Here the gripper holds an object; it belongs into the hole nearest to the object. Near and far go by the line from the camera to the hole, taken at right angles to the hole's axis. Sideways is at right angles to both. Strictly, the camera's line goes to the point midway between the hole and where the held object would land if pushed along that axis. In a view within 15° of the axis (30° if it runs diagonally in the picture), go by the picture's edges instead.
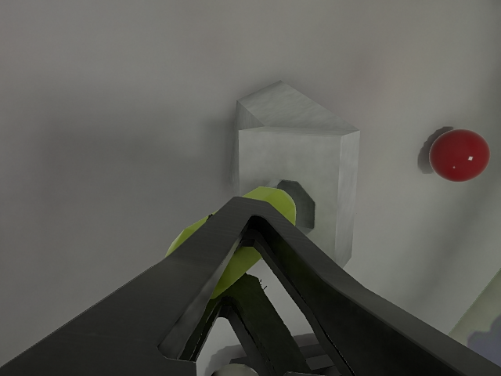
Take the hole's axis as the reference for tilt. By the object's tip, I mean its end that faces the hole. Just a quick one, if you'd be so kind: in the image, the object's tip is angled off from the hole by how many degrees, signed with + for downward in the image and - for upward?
-3°
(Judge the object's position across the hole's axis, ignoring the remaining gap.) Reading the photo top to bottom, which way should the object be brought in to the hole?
Toward the bottom
